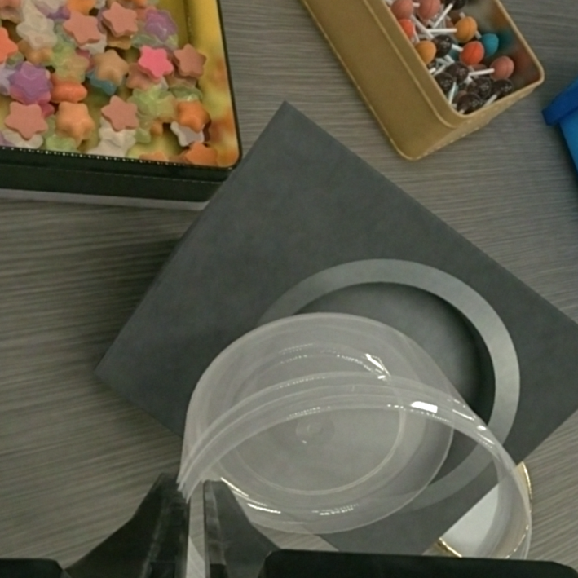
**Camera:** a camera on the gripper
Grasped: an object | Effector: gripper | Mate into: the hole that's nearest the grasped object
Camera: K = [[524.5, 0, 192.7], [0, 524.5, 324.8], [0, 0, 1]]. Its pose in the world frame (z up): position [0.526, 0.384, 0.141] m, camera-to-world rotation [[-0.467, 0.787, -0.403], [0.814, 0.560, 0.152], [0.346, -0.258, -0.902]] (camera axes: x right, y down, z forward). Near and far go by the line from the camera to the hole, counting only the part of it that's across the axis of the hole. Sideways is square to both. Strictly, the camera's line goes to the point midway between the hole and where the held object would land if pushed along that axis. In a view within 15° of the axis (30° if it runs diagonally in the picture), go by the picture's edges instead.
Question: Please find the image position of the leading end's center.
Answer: [313, 421]

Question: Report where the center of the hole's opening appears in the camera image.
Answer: [372, 395]

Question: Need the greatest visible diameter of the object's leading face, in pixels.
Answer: 240

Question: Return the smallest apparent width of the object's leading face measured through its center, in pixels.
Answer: 196

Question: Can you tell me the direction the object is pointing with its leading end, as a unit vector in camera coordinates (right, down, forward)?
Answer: [0.06, -0.42, 0.91]

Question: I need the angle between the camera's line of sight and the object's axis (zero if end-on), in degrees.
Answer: 36

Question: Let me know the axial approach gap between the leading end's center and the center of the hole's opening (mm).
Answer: 21.9

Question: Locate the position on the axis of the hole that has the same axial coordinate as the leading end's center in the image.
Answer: [386, 422]

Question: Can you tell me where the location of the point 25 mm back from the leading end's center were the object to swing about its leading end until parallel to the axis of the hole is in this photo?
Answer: [322, 460]

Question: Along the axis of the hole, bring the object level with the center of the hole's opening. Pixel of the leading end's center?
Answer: [307, 396]

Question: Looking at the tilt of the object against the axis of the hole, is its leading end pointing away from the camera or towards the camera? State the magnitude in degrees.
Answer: 11° towards

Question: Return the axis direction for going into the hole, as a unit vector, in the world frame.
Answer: [-0.64, 0.10, -0.76]

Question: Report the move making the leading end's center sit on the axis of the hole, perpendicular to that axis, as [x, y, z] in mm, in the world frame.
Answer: [-9.6, 17.5, 10.5]

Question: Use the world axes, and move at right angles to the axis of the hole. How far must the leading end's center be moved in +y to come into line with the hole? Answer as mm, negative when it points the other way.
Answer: 17.5

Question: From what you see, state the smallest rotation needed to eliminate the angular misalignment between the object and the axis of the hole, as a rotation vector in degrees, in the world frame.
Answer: [6, -6, -6]

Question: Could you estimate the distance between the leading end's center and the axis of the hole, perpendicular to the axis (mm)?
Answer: 22.6
